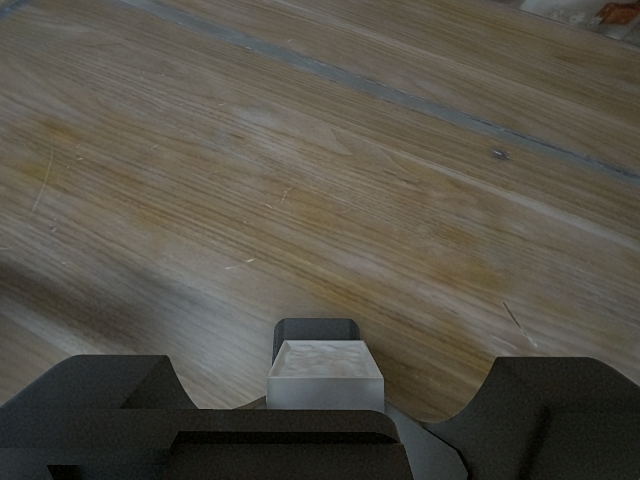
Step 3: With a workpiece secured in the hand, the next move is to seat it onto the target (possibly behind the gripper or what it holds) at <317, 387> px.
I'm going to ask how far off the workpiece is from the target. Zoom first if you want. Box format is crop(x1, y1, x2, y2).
crop(230, 220, 490, 480)
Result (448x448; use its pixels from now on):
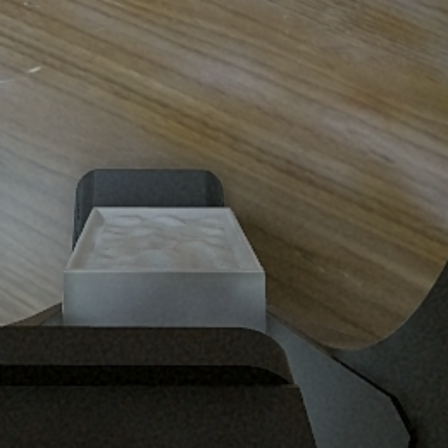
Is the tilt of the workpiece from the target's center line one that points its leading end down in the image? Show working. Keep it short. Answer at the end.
Leading end at (161, 279)
20 mm back along its center line: (162, 308)
If it were straight, that would be at (165, 289)
The difference has a component of 19.9 px down in the image
At about 3.45 px/mm, that's 19.9 / 3.45 = 5.8 mm
Its rear end leans asin(5.8 / 20) = 17° that way, so its leading end points up in the image
Answer: no
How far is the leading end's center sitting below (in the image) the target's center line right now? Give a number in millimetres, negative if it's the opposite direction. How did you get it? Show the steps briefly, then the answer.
Leading end at (161, 279), target at (150, 288)
Gap along the axis ≈ 9.7 mm
Pushed straight on, it lands at (160, 275)
Its miss has a component of 13.2 px up in the image
Scale that way ≈ 2.86 px/mm
Offset = 13.2 / 2.86 = 4.6 mm
Answer: -4.6
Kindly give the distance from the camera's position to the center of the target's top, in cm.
19.7 cm
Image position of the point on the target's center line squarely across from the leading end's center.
(151, 293)
